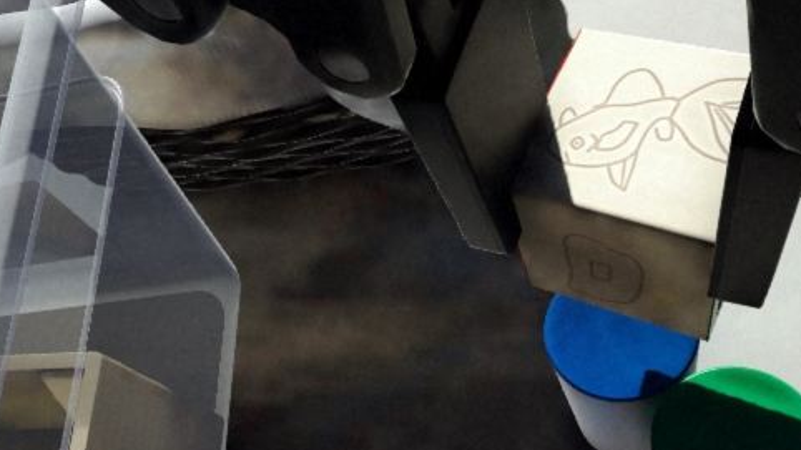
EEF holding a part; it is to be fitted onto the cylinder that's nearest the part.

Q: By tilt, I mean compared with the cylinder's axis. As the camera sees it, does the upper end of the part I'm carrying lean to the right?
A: Yes
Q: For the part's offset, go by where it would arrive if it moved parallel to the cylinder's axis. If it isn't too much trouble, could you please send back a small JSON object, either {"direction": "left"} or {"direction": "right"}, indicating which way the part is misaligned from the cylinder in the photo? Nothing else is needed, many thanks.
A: {"direction": "right"}
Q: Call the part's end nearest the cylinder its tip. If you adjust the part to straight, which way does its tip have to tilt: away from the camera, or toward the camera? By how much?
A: Away from the camera, 3 degrees
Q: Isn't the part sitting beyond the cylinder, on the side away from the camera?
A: Yes
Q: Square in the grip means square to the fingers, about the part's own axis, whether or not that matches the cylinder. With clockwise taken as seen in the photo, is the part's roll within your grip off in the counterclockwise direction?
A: No
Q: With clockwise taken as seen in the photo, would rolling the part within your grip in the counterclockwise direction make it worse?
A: No
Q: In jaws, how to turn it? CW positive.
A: -5°
